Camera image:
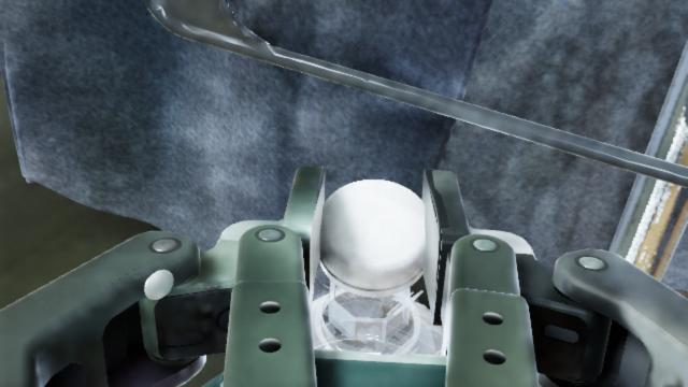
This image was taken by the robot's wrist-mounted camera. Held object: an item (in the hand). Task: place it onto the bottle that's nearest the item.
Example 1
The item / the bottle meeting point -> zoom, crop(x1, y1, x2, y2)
crop(280, 180, 460, 360)
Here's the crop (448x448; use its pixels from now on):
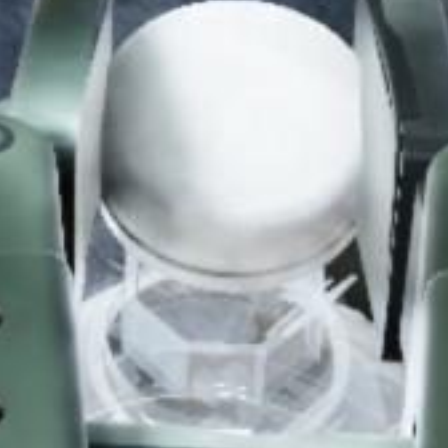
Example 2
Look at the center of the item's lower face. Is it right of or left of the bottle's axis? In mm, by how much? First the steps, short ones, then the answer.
Lower end at (232, 172), bottle at (223, 274)
Gap along the axis ≈ 15.5 mm
Pushed straight on, it lands at (225, 275)
Its miss has a component of 2.2 px right
Scale that way ≈ 9.27 px/mm
Offset = 2.2 / 9.27 = 0.2 mm
Final answer: right, 0.2 mm
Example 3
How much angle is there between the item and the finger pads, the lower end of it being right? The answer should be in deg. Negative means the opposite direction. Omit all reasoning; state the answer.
1
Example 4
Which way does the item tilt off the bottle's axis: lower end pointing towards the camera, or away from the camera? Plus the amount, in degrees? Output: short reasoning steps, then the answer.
If it were straight, the item would be seen about 45° from end-on
It's seen about 35° from end-on
Its rear end leans 45 - 35 = 10° towards the camera, so its lower end points away from the camera
Final answer: away, 10°
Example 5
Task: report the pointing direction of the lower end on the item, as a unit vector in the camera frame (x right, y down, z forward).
[0.00, 0.63, 0.77]
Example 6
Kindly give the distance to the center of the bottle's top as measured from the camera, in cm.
18.6 cm
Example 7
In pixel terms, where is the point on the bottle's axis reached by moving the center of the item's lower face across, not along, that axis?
(230, 171)
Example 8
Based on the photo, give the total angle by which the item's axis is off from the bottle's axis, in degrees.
11°
